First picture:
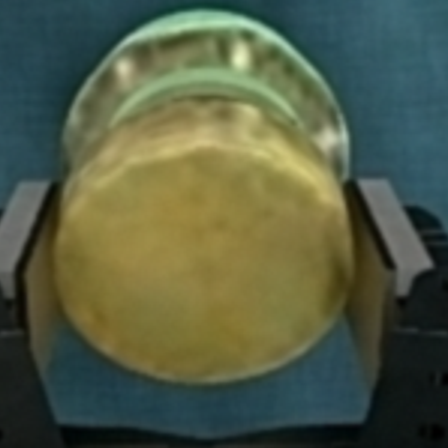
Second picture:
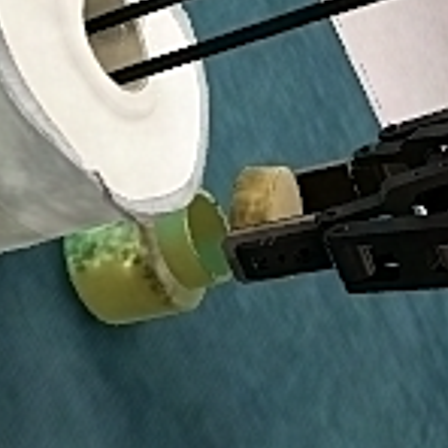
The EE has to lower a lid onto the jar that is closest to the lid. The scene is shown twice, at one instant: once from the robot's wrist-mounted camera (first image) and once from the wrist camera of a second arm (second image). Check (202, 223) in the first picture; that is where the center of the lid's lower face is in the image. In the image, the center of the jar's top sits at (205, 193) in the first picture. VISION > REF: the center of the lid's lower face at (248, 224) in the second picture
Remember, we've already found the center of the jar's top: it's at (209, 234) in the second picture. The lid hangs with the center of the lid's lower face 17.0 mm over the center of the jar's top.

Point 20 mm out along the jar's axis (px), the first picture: (206, 229)
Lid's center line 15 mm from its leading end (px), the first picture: (203, 278)
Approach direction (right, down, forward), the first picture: [0.06, -0.10, 0.99]
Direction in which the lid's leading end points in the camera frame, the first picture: [0.05, -0.36, 0.93]
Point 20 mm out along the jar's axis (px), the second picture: (256, 222)
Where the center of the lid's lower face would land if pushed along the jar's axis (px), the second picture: (209, 235)
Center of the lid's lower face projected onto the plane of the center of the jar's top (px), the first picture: (202, 192)
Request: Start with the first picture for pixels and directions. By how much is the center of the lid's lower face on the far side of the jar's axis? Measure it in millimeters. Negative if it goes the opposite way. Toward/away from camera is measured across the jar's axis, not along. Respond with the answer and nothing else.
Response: -0.1
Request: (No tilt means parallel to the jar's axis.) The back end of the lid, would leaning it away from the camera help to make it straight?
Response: No
